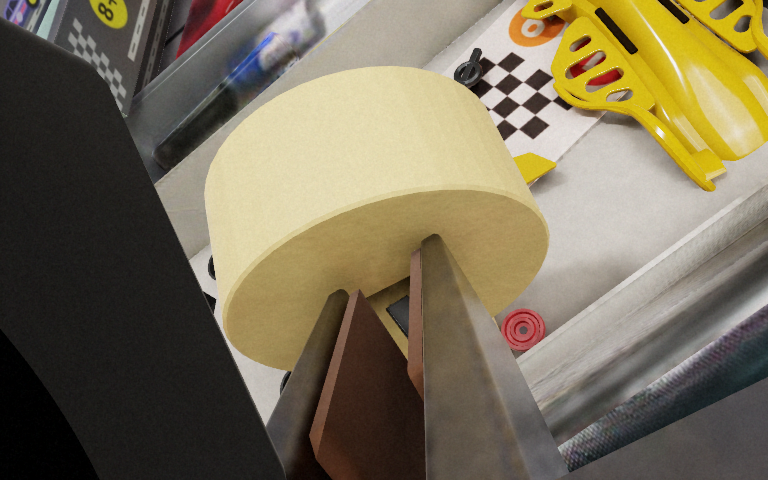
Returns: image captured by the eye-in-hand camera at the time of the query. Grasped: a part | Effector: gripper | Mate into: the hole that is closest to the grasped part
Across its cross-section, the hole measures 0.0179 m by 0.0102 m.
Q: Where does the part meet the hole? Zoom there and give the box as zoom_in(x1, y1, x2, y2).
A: zoom_in(280, 160, 520, 400)
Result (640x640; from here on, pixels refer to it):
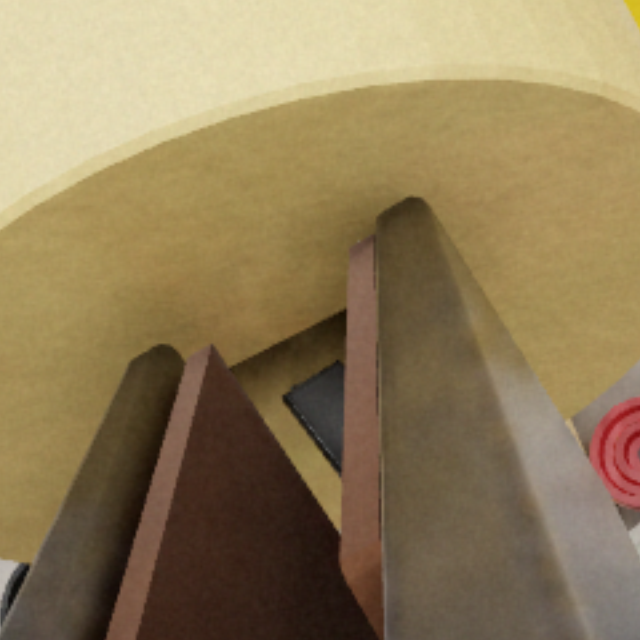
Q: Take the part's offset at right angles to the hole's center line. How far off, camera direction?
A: 4 mm too close to the camera.
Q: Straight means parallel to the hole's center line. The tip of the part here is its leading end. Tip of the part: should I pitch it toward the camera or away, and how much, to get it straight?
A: Away, 9°
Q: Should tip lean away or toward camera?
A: away
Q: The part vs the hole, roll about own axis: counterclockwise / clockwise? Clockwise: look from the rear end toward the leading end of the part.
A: Clockwise
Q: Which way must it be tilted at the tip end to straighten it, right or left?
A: right
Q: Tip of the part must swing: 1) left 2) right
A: 2
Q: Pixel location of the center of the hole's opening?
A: [301, 367]
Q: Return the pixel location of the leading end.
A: [349, 362]
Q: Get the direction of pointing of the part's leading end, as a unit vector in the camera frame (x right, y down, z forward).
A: [-0.39, -0.82, 0.41]
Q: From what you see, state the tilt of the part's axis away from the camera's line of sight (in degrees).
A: 72
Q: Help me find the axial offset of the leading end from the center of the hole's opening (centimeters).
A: 0.3
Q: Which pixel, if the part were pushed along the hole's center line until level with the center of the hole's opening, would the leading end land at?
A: [337, 328]
